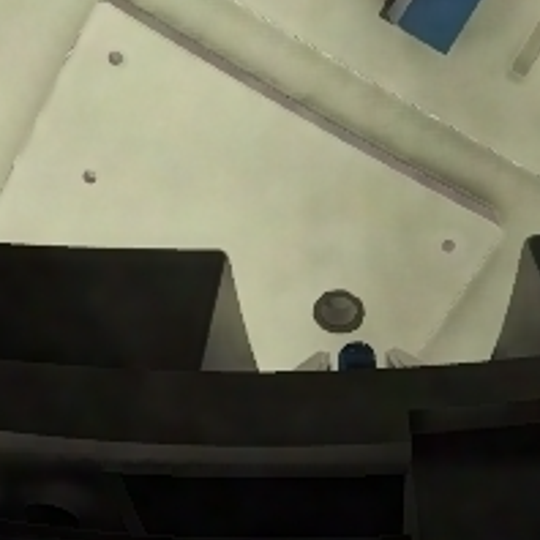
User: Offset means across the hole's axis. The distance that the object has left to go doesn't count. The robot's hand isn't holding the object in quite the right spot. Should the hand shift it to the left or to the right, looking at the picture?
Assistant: It should shift it to the left.
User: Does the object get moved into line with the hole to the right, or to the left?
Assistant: left
